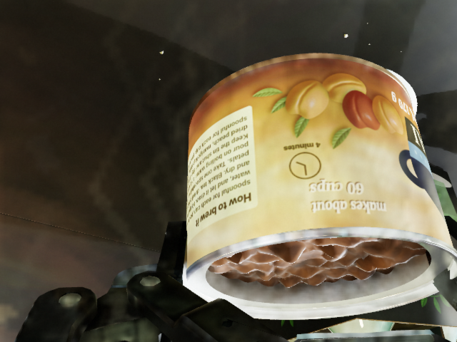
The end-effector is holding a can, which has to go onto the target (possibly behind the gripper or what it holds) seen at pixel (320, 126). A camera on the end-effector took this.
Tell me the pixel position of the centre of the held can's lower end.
(297, 132)
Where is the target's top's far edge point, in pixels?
(325, 171)
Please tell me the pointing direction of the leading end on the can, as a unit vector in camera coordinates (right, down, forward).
[-0.02, -0.86, 0.52]
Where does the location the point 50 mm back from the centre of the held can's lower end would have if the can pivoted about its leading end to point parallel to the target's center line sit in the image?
(313, 254)
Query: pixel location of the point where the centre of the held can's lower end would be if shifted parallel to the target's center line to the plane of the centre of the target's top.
(296, 127)
